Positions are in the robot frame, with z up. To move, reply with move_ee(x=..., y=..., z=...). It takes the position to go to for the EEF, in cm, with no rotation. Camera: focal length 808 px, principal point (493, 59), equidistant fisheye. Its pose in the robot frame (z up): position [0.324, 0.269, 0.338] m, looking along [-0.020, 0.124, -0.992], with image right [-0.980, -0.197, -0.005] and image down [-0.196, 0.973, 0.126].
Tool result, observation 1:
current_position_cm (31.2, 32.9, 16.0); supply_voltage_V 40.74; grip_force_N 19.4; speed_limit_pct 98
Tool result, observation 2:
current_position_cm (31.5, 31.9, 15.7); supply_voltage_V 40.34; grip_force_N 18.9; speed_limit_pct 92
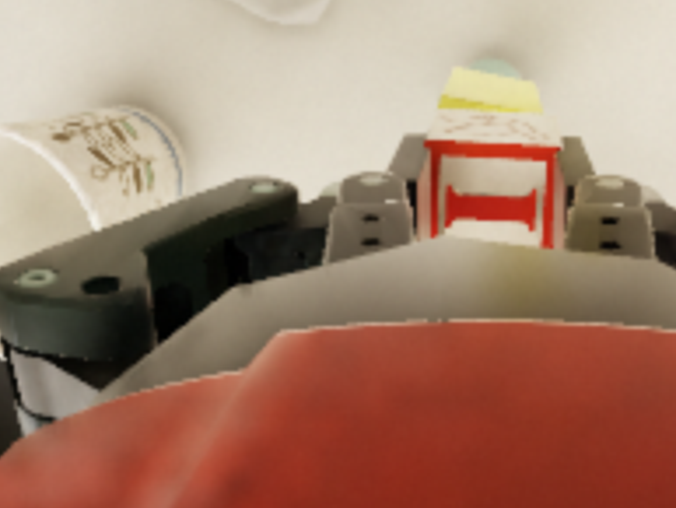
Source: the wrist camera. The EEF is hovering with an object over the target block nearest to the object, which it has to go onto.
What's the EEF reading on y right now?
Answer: 31.9 cm

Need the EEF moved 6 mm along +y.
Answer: move_ee(x=31.5, y=32.5, z=15.7)

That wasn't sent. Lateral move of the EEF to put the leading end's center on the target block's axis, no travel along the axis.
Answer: move_ee(x=31.8, y=32.1, z=15.7)

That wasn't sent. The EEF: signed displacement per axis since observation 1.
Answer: (0.3, -1.0, -0.3)
